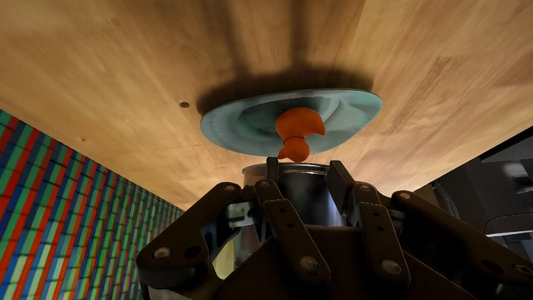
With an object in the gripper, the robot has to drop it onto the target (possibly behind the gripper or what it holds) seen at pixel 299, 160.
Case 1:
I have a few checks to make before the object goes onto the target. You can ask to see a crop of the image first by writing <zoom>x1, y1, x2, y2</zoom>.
<zoom>230, 100, 380, 250</zoom>
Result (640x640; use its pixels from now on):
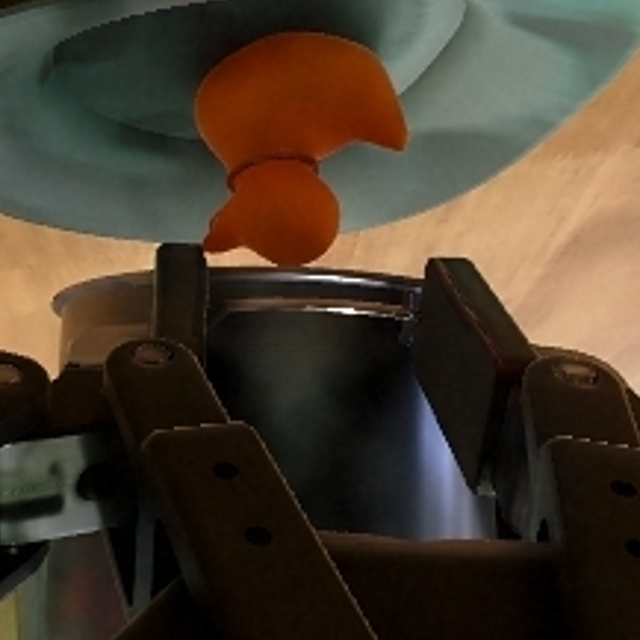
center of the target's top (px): [295, 258]
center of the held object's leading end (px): [269, 311]
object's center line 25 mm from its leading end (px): [268, 427]
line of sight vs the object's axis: 80°
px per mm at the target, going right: 4.5
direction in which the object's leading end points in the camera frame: [0.04, -0.96, 0.27]
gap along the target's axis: 12 mm
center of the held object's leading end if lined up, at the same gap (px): [304, 309]
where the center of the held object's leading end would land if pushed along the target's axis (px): [262, 259]
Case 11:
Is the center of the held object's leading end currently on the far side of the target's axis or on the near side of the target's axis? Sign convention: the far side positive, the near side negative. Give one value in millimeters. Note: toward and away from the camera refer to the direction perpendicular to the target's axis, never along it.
-2
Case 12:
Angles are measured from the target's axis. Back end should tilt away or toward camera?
toward
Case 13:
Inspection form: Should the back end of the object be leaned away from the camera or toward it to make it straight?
The back end should be leaned 9° toward the camera.
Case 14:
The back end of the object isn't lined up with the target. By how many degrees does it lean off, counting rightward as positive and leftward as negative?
-9°
